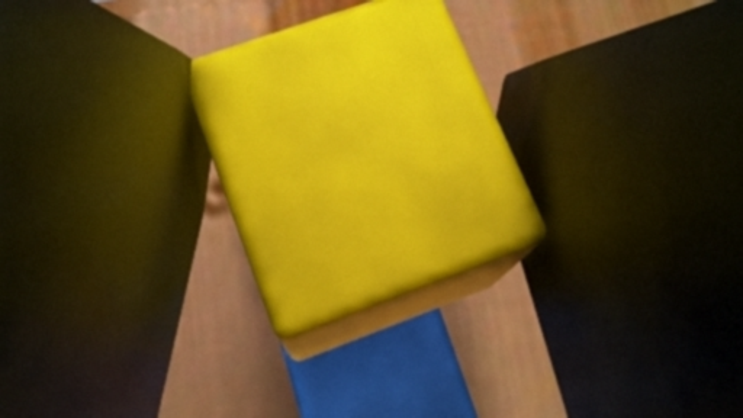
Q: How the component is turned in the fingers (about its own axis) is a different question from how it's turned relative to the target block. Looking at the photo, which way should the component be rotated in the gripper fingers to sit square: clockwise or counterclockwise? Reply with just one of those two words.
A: clockwise
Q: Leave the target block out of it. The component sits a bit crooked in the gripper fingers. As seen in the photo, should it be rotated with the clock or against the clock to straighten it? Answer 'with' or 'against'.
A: with
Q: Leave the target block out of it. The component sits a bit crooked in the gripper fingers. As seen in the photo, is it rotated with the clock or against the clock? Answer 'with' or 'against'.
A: against
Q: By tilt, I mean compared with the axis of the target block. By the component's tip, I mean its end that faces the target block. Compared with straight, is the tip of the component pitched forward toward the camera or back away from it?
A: The tip is pitched back away from the camera.
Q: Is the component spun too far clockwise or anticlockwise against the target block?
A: anticlockwise
